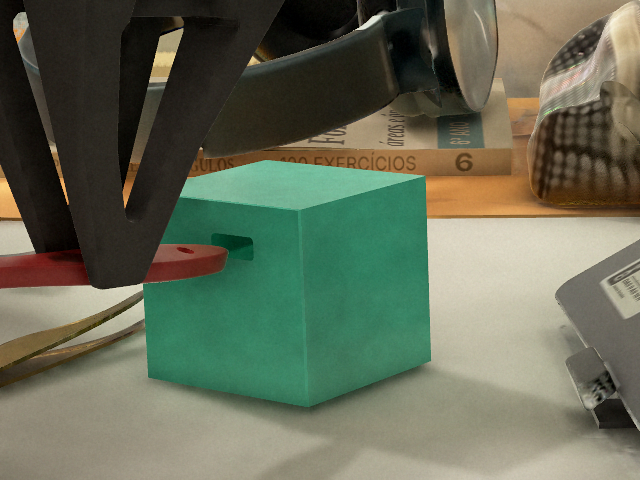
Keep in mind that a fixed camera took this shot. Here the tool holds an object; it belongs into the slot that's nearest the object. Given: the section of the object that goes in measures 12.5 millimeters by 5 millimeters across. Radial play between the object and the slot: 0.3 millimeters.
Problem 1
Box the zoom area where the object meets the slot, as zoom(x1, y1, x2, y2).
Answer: zoom(150, 170, 300, 320)
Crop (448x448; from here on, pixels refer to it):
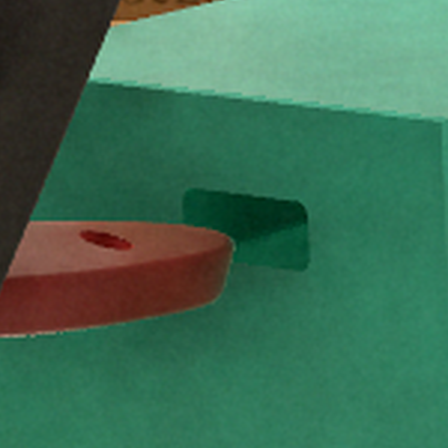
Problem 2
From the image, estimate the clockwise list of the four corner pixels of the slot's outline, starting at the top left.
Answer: (181, 186), (307, 202), (310, 272), (185, 255)
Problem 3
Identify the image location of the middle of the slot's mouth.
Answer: (245, 229)
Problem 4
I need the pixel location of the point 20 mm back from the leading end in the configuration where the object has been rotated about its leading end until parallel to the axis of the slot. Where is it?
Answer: (49, 311)
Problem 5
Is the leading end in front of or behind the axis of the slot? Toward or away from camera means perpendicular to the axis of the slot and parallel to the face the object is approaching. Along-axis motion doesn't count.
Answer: behind
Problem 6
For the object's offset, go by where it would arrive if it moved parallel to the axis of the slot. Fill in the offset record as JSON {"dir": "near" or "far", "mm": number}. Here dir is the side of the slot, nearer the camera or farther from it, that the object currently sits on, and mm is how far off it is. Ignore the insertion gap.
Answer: {"dir": "far", "mm": 1}
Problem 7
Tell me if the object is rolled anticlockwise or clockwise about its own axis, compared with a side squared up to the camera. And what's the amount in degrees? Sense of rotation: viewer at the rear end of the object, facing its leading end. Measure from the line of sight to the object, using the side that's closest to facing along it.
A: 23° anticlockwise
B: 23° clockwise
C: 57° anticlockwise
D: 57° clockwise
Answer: B
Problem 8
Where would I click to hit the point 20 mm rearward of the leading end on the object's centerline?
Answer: (50, 274)
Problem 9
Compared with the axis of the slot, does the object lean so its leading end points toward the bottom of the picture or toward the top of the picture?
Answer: down
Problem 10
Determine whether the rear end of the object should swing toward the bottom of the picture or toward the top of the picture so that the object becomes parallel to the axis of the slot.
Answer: down
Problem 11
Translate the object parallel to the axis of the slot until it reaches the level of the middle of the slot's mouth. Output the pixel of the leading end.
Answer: (242, 256)
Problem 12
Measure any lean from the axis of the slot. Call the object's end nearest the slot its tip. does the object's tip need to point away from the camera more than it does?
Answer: no
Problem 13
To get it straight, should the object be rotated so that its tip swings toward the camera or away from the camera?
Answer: Toward the camera
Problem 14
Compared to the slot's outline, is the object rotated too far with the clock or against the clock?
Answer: with
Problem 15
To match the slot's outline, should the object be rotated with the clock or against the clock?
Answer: against
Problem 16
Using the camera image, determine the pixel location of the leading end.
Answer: (221, 262)
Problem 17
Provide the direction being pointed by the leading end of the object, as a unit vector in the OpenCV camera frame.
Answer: [0.62, -0.04, 0.78]
